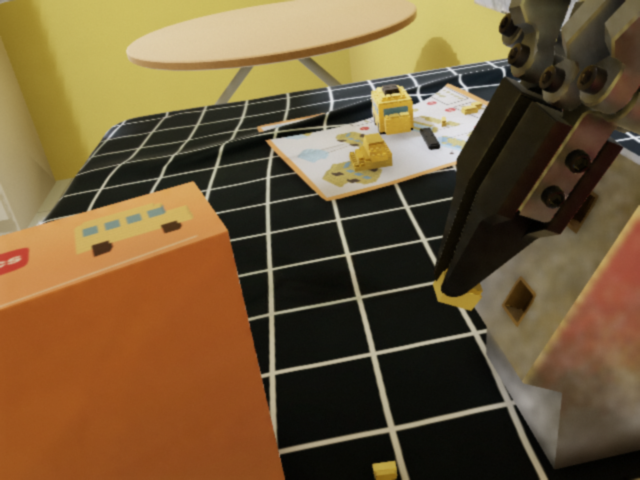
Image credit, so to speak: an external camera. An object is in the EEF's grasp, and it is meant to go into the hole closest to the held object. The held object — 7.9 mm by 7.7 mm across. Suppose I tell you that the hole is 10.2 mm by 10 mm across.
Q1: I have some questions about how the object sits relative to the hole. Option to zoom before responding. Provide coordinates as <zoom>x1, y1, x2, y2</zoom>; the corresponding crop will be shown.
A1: <zoom>410, 210, 580, 380</zoom>
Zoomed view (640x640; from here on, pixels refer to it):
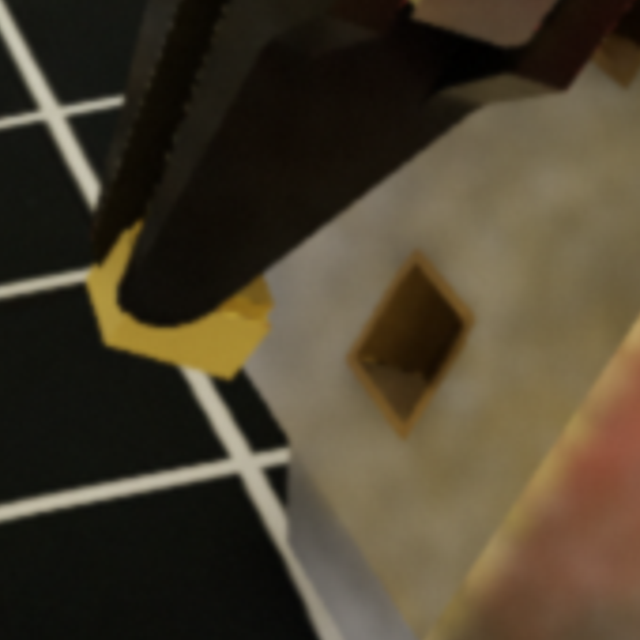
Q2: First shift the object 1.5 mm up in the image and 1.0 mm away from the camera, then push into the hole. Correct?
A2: No. Turn the object 11.3 deg counterclockwise, as seen from its rear end. Then make that move, and slide it straight in.
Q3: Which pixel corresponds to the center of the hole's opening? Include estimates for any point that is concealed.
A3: [409, 341]
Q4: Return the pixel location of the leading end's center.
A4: [243, 313]
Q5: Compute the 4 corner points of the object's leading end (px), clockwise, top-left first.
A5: [256, 247], [283, 313], [229, 380], [205, 314]
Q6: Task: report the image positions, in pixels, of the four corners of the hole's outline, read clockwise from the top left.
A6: [413, 259], [467, 325], [404, 425], [354, 357]
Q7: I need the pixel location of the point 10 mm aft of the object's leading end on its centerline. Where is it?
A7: [136, 282]
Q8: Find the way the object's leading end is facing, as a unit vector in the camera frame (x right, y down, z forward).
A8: [0.92, 0.27, 0.28]
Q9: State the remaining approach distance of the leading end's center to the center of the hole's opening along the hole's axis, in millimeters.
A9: 16.4 mm
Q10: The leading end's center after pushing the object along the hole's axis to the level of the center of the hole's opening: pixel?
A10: [411, 361]
